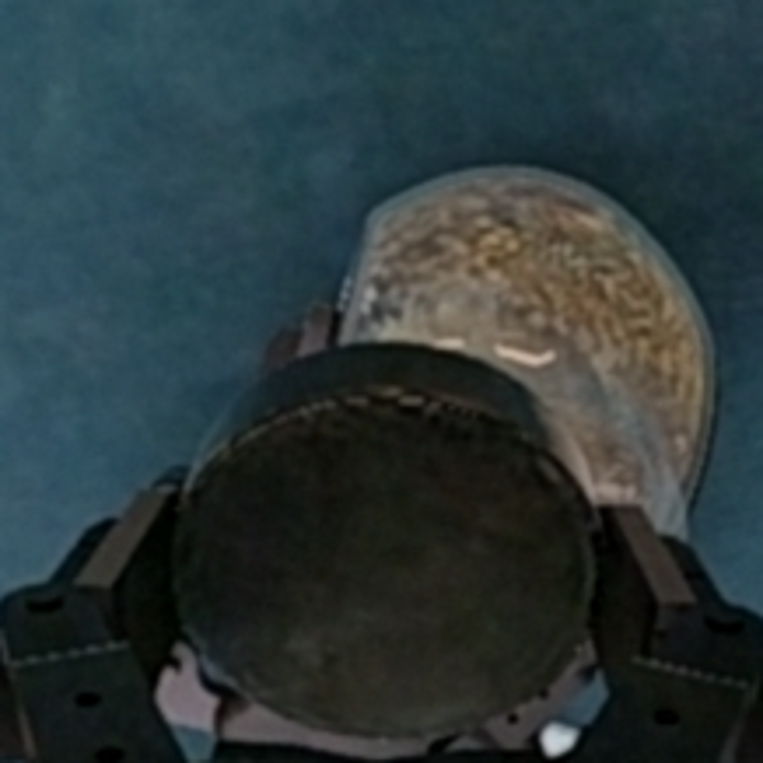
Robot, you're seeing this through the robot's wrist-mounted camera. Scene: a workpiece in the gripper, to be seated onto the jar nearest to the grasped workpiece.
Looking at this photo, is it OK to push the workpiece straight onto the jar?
Not yet. Shift the workpiece 20 mm right and 11 mm away from the camera. Then push it straight on.
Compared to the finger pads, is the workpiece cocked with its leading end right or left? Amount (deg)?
0 deg
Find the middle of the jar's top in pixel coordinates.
(514, 555)
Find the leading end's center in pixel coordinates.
(390, 525)
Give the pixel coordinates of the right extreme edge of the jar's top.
(687, 540)
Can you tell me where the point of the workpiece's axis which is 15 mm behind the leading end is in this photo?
(387, 583)
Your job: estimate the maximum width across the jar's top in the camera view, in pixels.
352 px
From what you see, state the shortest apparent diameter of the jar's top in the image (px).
285 px
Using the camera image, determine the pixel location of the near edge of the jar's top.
(508, 395)
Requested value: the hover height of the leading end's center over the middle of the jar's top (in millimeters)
5 mm
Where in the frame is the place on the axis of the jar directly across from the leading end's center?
(516, 571)
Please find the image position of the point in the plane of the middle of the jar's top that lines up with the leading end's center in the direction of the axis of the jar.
(390, 509)
